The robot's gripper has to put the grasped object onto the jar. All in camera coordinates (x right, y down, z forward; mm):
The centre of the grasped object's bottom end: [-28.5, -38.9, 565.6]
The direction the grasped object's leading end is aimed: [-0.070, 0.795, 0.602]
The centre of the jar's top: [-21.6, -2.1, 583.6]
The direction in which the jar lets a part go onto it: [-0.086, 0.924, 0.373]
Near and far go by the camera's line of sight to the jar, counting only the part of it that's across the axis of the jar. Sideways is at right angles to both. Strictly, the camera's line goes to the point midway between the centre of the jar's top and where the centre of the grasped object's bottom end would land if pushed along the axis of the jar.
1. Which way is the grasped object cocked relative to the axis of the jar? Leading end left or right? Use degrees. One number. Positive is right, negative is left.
1
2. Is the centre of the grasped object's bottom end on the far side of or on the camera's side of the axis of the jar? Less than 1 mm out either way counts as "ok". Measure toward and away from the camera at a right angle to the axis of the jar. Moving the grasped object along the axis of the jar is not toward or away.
Camera's side
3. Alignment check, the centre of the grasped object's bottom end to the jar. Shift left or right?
Right
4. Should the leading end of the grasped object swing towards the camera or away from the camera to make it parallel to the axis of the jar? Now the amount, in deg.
15° towards
